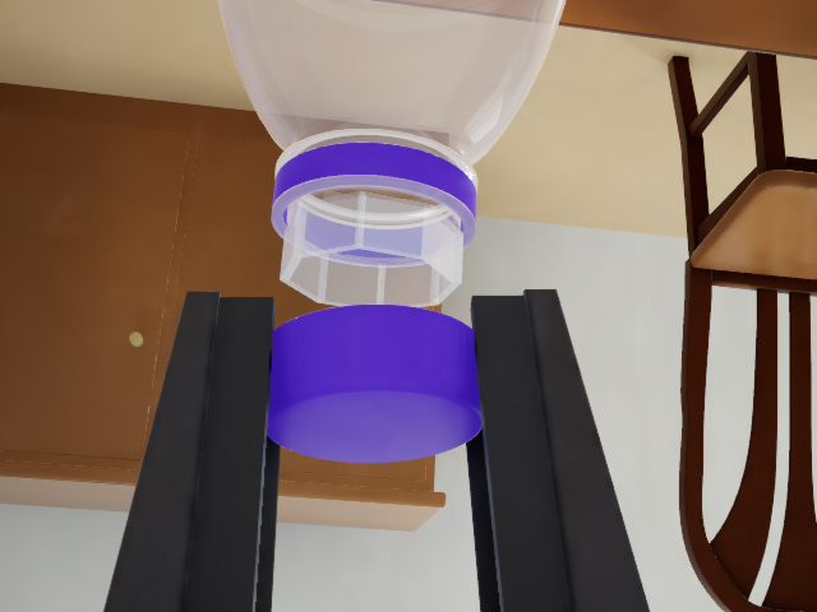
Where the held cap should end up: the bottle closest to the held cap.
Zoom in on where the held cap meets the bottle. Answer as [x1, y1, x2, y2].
[220, 140, 620, 540]
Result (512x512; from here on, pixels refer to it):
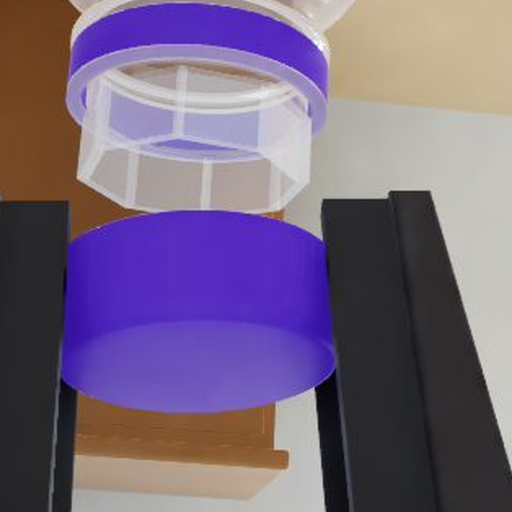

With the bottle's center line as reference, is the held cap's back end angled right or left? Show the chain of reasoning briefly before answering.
Leading end at [195, 273]
10 mm back along its center line: [197, 355]
If it were straight, that would be at [190, 358]
The difference has a component of 6.6 px right
At about 8.95 px/mm, that's 6.6 / 8.95 = 0.7 mm
Its back end leans asin(0.7 / 10) = 4° that way, so its leading end points left
Final answer: right

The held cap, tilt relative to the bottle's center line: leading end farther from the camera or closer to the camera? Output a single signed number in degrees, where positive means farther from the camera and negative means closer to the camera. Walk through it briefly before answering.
If it were straight, the held cap would be seen about 73° from end-on
It's seen about 66° from end-on
Its back end leans 73 - 66 = 7° closer to the camera, so its leading end points farther from the camera
Final answer: +7
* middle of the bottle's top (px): [191, 180]
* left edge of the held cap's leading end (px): [52, 273]
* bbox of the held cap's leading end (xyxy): [53, 208, 337, 326]
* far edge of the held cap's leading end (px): [193, 326]
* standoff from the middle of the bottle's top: 11.0 mm
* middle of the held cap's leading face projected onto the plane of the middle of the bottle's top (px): [201, 184]
